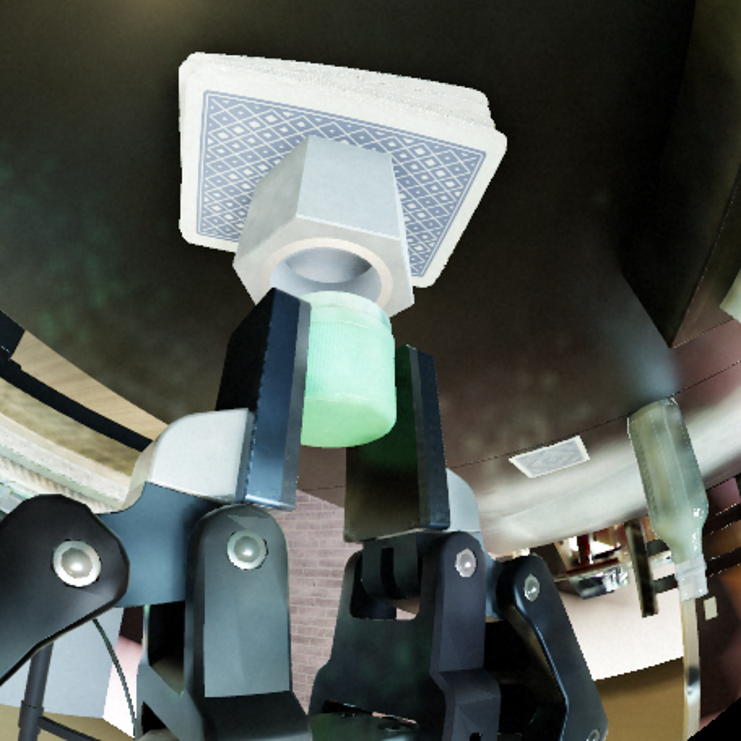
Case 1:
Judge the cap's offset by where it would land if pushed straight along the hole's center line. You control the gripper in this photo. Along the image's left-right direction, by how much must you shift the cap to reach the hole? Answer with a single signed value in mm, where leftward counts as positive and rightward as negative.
+2 mm
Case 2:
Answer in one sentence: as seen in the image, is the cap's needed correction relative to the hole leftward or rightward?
Its needed correction is leftward.
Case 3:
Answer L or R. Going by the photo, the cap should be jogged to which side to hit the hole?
L
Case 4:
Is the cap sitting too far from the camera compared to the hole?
No
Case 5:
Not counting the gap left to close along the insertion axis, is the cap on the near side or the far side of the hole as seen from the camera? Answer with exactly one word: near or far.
near
